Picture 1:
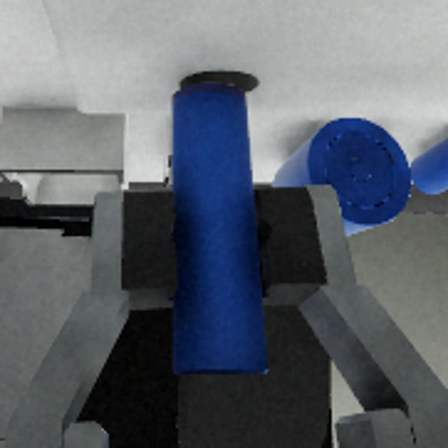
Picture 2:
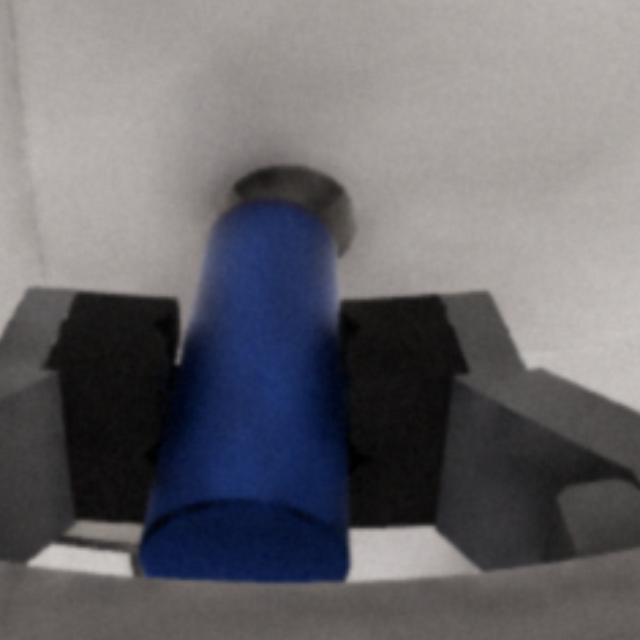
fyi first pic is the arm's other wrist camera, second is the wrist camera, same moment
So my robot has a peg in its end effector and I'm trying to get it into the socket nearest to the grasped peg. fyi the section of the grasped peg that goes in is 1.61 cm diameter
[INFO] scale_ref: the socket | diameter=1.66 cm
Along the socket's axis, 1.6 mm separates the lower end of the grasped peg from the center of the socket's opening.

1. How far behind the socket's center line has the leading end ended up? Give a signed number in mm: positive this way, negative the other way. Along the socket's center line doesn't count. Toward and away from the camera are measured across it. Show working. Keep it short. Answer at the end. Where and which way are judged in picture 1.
Picture 1: leading end at (208,96), socket at (219,84)
Picture 2: leading end at (270,252), socket at (286,224)
Let g be the gap along the axis, d the offset away from picture 1's camera, and s the offset to the right in picture 1
s ≈ -2.3 mm
In picture 1 it looks 2.4 mm out along the axis: 0.95 g + 0.32 d = 2.4
In picture 2 it looks 3.6 mm out along the axis: 0.56 g + 0.82 d - 0.12 s = 3.6
Solving: g = 1.5 mm, d = 3.0 mm
Answer: 3.0
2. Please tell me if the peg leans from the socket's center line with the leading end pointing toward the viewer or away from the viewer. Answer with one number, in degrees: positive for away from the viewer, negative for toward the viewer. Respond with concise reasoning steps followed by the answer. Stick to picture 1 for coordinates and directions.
If it were straight, the peg would be seen about 72° from end-on
It's seen about 67° from end-on
Its back end leans 72 - 67 = 5° toward the viewer, so its leading end points away from the viewer
Answer: 5
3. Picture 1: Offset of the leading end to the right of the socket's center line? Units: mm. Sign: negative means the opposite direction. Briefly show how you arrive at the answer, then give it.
Leading end at (208,96), socket at (219,84)
Gap along the axis ≈ 1.6 mm
Pushed straight in, it lands at (208,89)
Its miss has a component of 10.7 px to the left
Scale that way ≈ 4.66 px/mm
Offset = 10.7 / 4.66 = 2.3 mm
Answer: -2.3
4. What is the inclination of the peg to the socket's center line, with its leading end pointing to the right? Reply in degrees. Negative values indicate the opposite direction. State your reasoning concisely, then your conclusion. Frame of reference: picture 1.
Leading end at (208,96)
30 mm back along its center line: (215,246)
If it were straight, that would be at (213,248)
The difference has a component of 2.1 px to the right
At about 5.3 px/mm, that's 2.1 / 5.3 = 0.4 mm
Its back end leans asin(0.4 / 30) = 1° that way, so its leading end points to the left
Answer: -1
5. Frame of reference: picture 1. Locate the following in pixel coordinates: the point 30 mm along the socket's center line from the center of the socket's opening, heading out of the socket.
(225,237)
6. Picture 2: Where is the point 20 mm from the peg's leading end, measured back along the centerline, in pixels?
(263,347)
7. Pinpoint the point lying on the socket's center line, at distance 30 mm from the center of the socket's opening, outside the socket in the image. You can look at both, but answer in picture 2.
(279,394)
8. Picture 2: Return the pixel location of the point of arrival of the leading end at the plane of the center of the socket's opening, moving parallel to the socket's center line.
(271,245)
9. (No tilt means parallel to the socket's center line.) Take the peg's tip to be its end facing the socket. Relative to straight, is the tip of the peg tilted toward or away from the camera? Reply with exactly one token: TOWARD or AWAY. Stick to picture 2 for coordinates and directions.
AWAY
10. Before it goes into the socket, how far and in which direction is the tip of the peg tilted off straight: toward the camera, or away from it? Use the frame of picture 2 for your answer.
5° away from the camera
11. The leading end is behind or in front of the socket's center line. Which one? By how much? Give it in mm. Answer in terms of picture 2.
3.4 mm behind
